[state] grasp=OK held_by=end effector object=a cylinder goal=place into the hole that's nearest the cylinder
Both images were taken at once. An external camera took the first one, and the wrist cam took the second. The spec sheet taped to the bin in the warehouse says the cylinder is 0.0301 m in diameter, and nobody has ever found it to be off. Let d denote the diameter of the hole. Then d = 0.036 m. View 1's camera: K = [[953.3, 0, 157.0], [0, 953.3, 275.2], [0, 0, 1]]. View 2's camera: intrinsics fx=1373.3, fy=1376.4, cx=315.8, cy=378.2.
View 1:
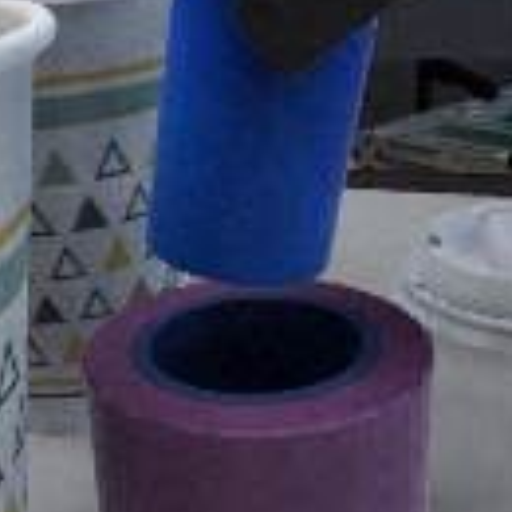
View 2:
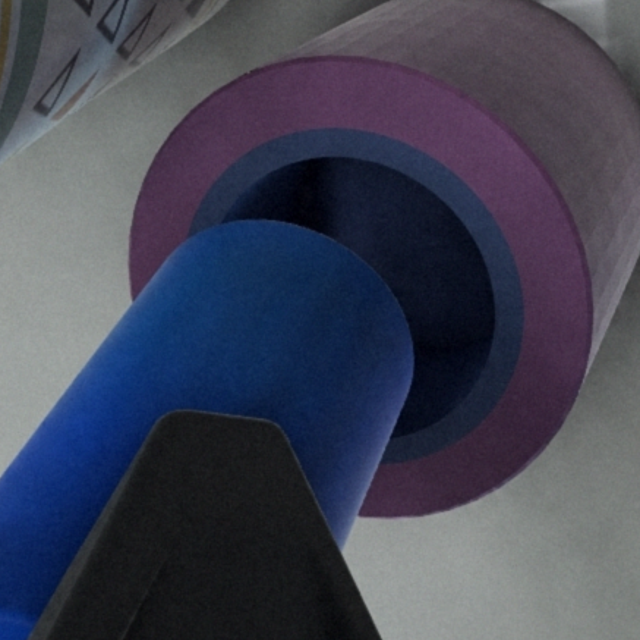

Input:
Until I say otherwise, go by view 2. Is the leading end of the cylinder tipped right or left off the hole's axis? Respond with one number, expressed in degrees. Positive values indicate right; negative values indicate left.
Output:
-3

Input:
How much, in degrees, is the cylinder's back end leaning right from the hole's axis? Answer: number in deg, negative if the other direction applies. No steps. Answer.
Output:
3

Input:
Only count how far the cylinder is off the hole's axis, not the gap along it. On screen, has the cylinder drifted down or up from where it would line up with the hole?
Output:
Up

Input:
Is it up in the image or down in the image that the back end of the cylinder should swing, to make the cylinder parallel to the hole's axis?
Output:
up

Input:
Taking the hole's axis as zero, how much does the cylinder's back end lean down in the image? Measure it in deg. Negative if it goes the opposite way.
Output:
10
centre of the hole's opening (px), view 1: [254, 341]
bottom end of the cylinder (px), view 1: [236, 248]
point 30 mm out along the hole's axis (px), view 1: [248, 169]
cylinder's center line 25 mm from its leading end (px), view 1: [260, 95]
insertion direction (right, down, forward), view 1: [0.07, 0.92, 0.38]
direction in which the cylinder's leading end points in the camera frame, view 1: [-0.11, 0.90, 0.41]
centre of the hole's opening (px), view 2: [346, 303]
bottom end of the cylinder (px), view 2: [279, 340]
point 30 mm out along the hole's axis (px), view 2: [251, 405]
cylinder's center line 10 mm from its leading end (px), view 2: [250, 392]
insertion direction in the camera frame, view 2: [0.34, -0.38, 0.86]
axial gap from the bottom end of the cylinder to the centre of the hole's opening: 17.2 mm
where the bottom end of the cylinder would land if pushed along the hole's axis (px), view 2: [331, 288]
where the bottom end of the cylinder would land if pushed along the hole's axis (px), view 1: [240, 344]

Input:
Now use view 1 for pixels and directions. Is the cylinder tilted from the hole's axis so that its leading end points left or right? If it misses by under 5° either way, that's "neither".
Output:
left
